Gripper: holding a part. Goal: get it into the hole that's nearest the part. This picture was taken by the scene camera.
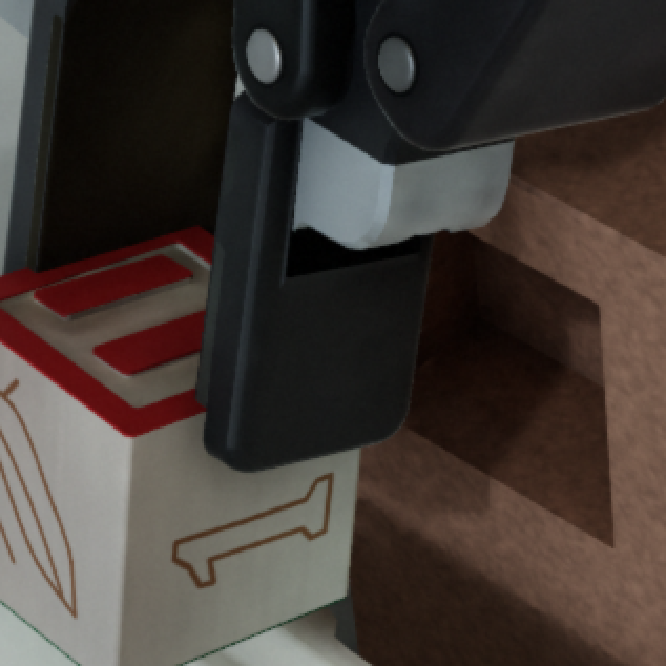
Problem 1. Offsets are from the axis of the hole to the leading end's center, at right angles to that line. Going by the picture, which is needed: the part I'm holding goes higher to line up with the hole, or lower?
lower
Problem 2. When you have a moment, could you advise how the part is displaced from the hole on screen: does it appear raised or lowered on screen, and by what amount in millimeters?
Raised, 9.7 mm
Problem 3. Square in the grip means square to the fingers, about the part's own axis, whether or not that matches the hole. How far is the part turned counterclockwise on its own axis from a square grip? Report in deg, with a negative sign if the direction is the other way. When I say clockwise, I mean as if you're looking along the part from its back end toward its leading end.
-2
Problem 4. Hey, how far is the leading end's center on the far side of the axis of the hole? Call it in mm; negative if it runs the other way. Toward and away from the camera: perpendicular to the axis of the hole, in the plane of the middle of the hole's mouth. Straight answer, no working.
0.9
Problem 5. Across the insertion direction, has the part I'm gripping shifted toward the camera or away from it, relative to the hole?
It has shifted away from the camera.
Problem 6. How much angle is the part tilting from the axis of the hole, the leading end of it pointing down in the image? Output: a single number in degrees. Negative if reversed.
15
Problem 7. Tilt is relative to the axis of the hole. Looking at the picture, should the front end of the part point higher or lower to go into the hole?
higher
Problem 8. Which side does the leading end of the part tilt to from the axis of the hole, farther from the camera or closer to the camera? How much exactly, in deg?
Farther, 7°
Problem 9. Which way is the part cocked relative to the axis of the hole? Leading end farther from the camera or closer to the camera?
Farther
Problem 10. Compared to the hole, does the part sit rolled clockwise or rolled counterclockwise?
Counterclockwise
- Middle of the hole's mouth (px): (479, 357)
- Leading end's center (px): (267, 406)
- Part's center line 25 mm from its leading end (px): (66, 480)
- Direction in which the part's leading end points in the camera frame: [0.72, -0.32, 0.62]
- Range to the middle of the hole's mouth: 45.8 cm
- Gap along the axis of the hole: 22.5 mm
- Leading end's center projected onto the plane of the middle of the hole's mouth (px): (417, 287)
